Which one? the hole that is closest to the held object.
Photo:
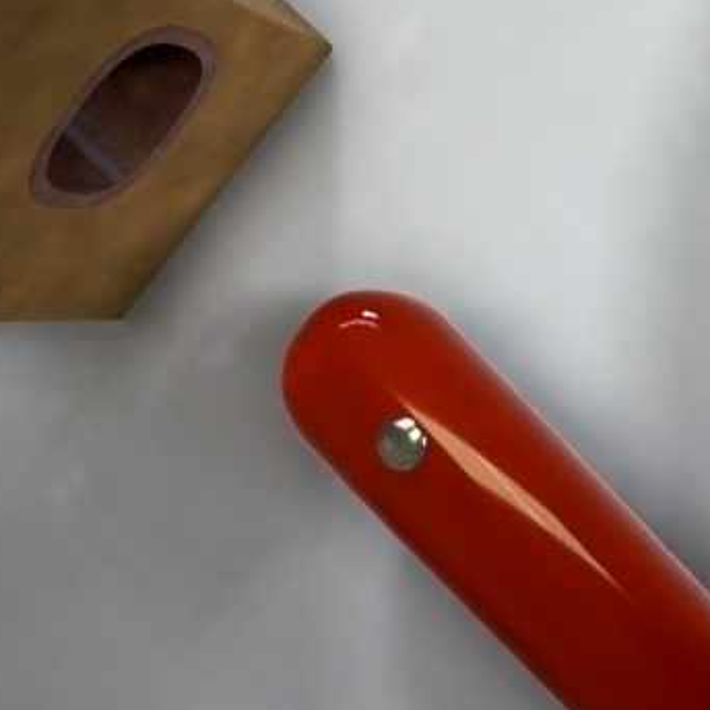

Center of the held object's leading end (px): (316, 317)
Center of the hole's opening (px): (126, 121)
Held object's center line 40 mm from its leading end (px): (603, 613)
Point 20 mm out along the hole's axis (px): (259, 255)
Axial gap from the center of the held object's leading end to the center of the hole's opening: 26.9 mm
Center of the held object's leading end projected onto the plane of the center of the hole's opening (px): (140, 139)
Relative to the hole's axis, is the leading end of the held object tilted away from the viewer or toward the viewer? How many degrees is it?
Away, 1°
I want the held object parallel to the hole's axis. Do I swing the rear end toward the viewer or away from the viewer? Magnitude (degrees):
Away, 1°
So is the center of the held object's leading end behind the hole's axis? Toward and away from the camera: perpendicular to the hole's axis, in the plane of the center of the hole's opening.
Yes
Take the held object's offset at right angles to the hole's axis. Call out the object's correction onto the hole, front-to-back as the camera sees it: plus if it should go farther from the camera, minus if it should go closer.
-4.1 mm
